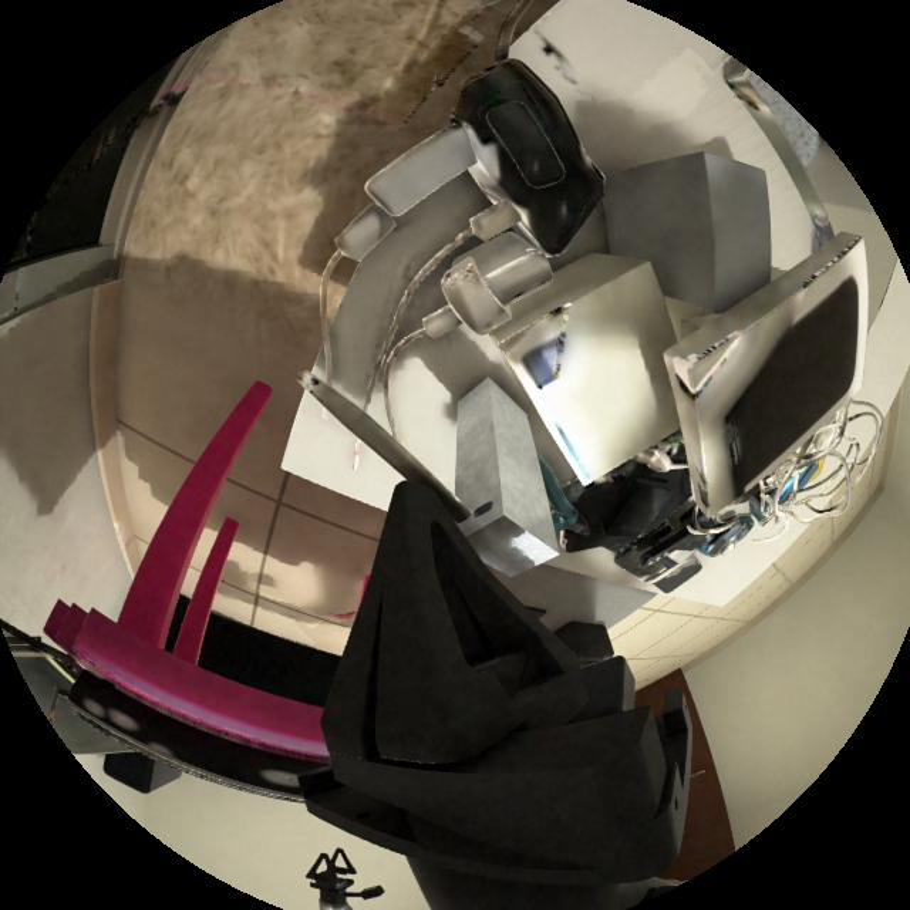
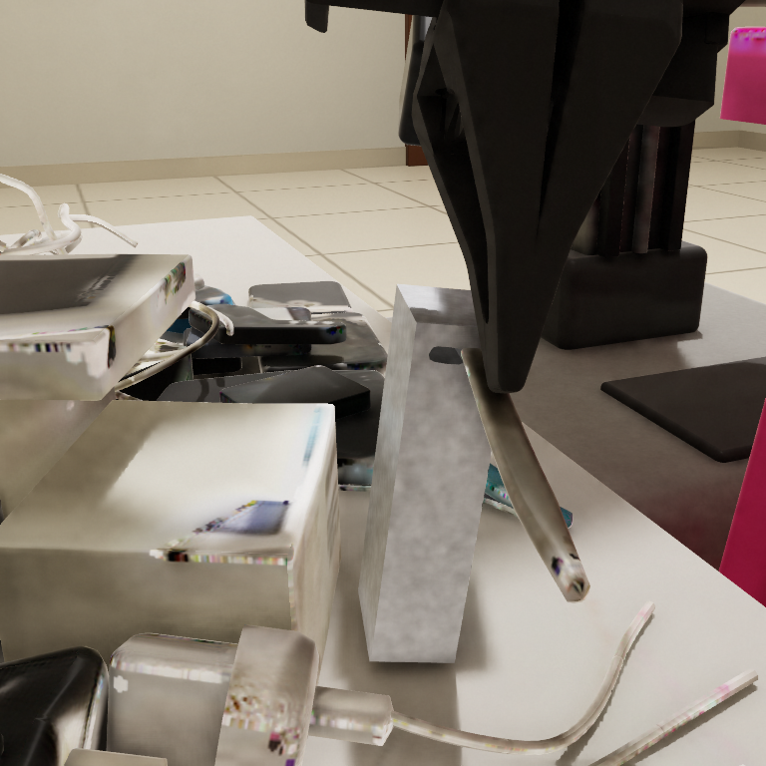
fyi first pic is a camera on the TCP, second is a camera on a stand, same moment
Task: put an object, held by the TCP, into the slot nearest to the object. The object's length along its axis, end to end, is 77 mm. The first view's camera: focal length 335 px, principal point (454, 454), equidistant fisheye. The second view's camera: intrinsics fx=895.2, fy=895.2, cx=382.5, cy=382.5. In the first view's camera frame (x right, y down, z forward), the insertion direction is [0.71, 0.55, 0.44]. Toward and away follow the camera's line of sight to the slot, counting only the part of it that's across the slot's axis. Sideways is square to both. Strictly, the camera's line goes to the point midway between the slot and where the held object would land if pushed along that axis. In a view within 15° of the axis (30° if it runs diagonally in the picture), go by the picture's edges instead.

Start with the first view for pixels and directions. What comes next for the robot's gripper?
Tilt the object's rear end 6.1° down in the image and 13.6° closer to the camera, pivoting on its leading end. Shift the object 6 mm up in the image and 2 mm closer to the camera. Then guide it straight in.
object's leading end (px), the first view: (466, 519)
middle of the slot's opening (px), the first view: (483, 509)
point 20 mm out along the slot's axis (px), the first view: (442, 480)
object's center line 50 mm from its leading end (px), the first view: (357, 424)
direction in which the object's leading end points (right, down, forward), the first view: [0.73, 0.66, 0.20]
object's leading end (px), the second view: (475, 350)
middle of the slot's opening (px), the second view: (447, 355)
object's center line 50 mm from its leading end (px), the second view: (534, 493)
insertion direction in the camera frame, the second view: [-0.12, -0.36, 0.92]
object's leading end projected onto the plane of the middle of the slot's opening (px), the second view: (473, 347)
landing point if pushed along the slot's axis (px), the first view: (470, 522)
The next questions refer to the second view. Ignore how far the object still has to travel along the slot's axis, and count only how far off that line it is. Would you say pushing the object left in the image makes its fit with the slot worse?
No
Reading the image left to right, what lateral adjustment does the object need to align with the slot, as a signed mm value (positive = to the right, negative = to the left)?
-6 mm
